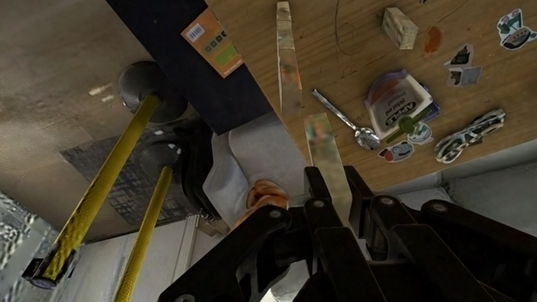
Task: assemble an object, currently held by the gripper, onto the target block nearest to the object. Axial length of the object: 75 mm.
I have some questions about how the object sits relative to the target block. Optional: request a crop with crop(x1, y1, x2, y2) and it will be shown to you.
crop(190, 10, 420, 240)
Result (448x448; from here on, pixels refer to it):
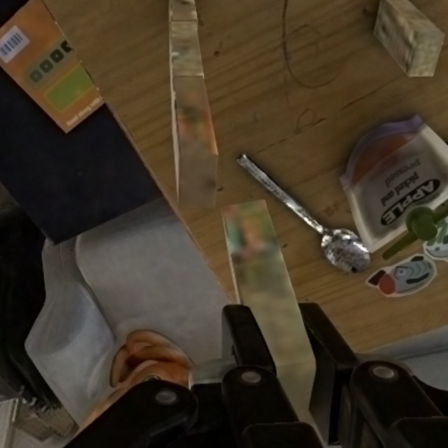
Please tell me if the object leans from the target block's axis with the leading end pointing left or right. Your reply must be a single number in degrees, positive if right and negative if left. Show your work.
Leading end at (246, 232)
50 mm back along its center line: (271, 328)
If it were straight, that would be at (267, 335)
The difference has a component of 4.8 px right
At about 3.52 px/mm, that's 4.8 / 3.52 = 1.4 mm
Its back end leans asin(1.4 / 50) = 2° that way, so its leading end points left
Answer: -2
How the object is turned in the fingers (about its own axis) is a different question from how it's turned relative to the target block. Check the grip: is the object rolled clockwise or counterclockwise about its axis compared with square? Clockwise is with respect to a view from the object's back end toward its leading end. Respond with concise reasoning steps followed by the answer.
Across its leading end, its midline runs from (225, 235) to (267, 228)
Square in the fingers, that would run from (225, 232) to (267, 231)
So it's rolled about 11° counterclockwise
Answer: Counterclockwise
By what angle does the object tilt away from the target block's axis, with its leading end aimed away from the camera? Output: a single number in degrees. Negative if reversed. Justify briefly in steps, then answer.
Leading end at (246, 232)
50 mm back along its center line: (271, 328)
If it were straight, that would be at (267, 335)
The difference has a component of 5.7 px closer to the camera
At about 2.37 px/mm, that's 5.7 / 2.37 = 2.4 mm
Its back end leans asin(2.4 / 50) = 3° that way, so its leading end points farther from the camera
Answer: 3
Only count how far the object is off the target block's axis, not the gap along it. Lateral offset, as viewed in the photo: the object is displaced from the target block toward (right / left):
Right
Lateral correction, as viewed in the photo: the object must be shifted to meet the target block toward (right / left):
Left
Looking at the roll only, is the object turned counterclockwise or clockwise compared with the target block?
Counterclockwise
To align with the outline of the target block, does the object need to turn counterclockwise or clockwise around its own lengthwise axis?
Clockwise
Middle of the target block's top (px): (197, 182)
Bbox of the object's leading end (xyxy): [220, 198, 270, 263]
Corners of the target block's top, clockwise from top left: (178, 154), (218, 154), (215, 208), (178, 209)
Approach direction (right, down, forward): [0.00, -0.65, 0.76]
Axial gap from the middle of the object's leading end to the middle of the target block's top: 32.6 mm
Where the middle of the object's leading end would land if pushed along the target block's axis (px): (236, 182)
